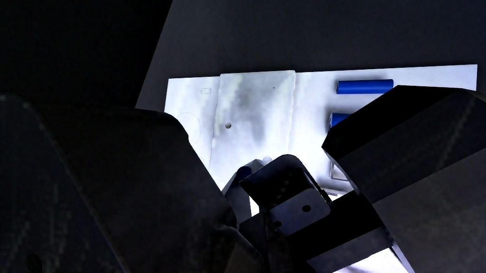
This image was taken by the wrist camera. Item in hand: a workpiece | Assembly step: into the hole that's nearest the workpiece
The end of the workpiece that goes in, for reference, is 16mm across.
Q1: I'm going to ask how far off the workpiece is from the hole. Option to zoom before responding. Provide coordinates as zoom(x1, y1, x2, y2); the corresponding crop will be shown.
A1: zoom(200, 130, 300, 230)
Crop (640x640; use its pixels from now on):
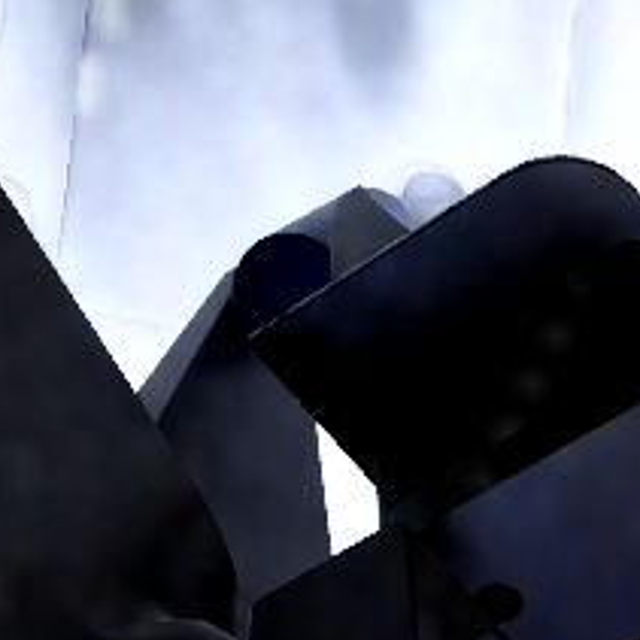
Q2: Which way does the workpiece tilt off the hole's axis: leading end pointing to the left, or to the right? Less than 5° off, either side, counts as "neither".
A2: neither
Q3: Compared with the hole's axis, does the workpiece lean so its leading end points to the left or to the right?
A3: left
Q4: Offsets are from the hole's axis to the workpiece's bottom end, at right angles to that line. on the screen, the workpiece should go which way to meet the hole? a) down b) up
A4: b
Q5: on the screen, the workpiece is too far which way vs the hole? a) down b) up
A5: a
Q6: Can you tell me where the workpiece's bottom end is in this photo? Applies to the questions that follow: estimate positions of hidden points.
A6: [368, 233]
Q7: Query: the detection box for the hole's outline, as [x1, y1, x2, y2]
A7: [383, 167, 467, 253]
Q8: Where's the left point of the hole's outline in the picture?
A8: [383, 208]
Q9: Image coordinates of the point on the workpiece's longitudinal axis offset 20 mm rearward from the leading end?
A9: [341, 254]
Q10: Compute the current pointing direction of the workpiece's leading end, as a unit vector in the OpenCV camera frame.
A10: [0.29, 0.01, 0.96]
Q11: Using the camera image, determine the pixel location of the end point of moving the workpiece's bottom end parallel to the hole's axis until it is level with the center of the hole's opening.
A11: [411, 220]
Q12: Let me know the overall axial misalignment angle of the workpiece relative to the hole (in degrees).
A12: 6
